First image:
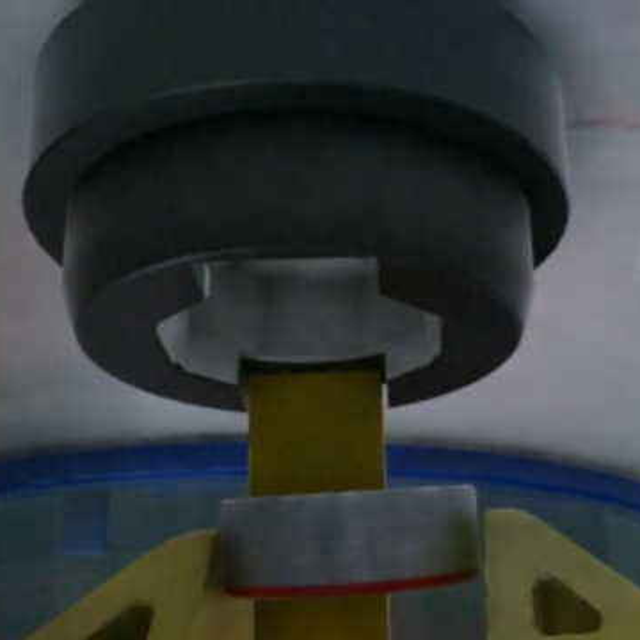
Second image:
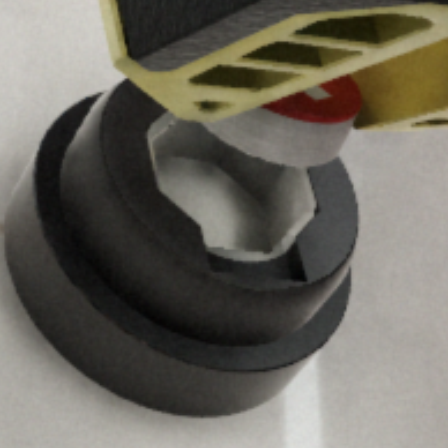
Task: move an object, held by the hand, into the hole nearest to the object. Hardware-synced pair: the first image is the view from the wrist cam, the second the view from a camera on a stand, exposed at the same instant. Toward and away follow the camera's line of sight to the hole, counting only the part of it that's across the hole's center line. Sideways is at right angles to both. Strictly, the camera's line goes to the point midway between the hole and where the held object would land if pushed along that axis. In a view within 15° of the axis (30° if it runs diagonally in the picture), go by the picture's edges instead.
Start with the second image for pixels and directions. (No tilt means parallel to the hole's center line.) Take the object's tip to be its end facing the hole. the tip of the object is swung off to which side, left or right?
right

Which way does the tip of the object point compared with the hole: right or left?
Right

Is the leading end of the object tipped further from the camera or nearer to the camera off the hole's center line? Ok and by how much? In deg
12° nearer

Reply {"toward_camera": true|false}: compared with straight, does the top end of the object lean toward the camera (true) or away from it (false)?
{"toward_camera": false}

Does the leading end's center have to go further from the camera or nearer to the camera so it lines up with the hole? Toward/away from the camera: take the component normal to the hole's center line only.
further
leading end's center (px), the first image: (347, 492)
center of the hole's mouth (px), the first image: (300, 337)
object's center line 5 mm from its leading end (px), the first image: (351, 550)
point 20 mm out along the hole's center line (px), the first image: (300, 550)
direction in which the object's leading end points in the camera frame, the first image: [-0.06, -0.99, 0.09]
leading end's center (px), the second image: (263, 119)
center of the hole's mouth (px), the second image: (236, 180)
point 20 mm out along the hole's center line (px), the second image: (302, 89)
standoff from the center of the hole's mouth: 15.7 mm
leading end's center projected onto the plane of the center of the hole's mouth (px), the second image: (213, 190)
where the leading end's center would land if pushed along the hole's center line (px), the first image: (345, 325)
